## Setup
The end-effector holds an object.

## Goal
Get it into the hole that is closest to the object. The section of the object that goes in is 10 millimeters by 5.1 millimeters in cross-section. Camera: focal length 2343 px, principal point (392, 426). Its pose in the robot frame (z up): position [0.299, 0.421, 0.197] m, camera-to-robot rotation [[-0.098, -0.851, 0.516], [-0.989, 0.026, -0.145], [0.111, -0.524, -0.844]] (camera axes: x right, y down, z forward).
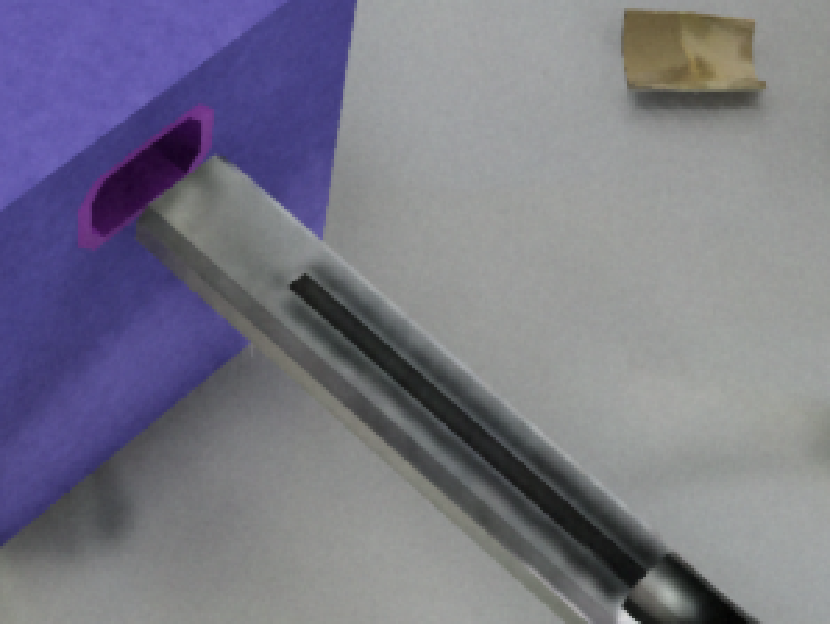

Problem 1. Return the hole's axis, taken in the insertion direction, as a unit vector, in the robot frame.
[0.75, 0.67, 0.00]
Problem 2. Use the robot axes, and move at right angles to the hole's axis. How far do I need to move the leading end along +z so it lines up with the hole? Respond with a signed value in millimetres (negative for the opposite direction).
-2.0
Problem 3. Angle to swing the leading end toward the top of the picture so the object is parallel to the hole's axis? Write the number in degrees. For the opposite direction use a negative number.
-1
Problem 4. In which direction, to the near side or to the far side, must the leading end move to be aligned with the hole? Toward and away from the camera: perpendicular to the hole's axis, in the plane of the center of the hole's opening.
far side
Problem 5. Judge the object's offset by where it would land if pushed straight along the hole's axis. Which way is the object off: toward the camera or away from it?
Toward the camera, 2.0 mm.
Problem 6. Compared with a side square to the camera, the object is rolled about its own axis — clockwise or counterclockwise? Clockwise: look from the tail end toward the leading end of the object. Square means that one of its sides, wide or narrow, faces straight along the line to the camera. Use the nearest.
clockwise
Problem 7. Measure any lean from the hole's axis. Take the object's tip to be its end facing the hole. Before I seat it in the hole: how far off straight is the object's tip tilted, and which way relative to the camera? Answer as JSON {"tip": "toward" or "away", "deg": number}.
{"tip": "toward", "deg": 2}
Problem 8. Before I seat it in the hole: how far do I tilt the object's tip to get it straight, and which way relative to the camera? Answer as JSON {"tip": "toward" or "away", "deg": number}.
{"tip": "away", "deg": 2}
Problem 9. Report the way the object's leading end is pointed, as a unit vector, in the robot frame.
[0.75, 0.66, 0.05]
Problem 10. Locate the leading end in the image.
(179, 197)
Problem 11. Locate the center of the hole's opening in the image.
(146, 176)
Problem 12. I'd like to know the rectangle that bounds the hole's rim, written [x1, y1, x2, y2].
[90, 118, 201, 235]
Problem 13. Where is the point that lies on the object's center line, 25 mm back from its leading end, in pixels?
(399, 390)
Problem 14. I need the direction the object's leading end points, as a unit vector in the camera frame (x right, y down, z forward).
[-0.73, -0.64, 0.25]
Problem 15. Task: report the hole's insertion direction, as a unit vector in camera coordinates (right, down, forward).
[-0.73, -0.62, 0.29]
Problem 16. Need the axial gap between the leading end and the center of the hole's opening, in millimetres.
4.4
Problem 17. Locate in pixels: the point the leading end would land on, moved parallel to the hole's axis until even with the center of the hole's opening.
(142, 165)
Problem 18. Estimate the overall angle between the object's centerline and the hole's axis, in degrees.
3
